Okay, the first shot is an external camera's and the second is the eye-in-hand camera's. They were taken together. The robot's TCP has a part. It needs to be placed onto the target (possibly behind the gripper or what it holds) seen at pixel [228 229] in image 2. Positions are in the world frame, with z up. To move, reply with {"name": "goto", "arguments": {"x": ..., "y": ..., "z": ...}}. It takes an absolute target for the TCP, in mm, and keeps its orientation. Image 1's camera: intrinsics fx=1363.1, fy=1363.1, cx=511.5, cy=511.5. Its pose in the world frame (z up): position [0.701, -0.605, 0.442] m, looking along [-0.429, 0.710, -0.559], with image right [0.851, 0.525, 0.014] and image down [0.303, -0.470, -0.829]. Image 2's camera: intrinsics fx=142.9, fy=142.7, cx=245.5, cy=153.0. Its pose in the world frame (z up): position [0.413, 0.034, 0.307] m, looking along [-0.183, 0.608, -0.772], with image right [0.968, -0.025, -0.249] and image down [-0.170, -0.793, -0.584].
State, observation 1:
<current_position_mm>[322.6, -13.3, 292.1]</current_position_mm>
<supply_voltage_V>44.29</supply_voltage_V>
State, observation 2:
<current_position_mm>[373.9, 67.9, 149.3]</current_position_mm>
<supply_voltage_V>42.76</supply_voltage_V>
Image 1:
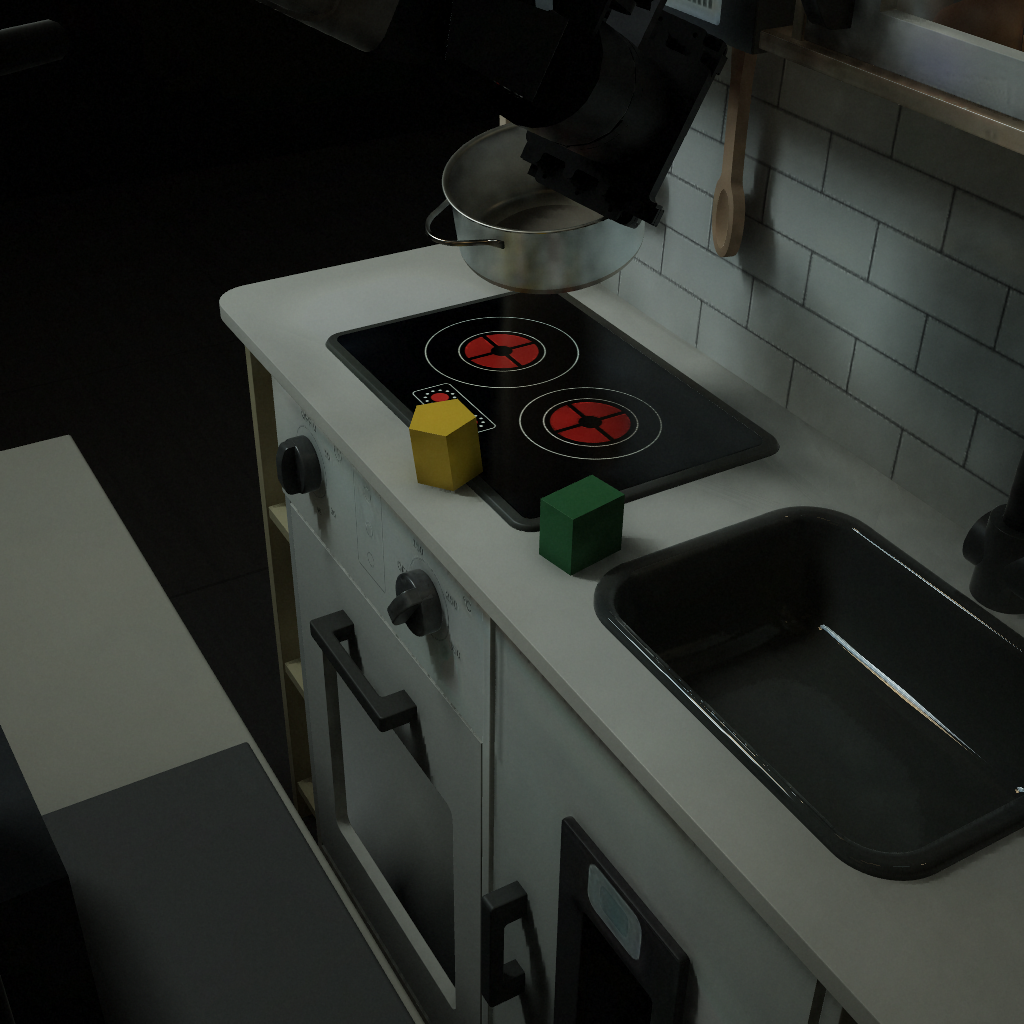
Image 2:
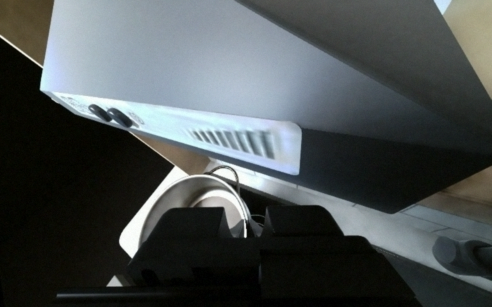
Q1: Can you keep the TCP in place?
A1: {"name": "goto", "arguments": {"x": 373.9, "y": 67.9, "z": 149.3}}
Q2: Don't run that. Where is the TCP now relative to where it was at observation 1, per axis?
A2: [51.3, 81.2, -142.8]
